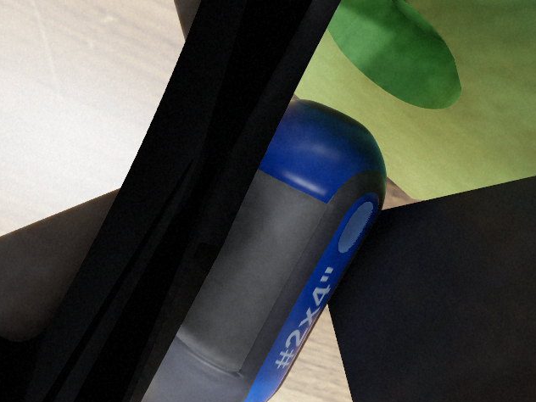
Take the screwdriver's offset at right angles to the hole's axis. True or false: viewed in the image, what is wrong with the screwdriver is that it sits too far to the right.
True

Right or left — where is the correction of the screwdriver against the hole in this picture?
Left

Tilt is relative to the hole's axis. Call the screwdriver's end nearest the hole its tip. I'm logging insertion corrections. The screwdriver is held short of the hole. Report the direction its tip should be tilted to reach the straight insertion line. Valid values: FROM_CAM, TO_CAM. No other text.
FROM_CAM

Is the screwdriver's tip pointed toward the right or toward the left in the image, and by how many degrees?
Toward the left, 14°

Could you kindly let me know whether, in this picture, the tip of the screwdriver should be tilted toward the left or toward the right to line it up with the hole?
The tip should be tilted toward the right.

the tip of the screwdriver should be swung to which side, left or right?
right
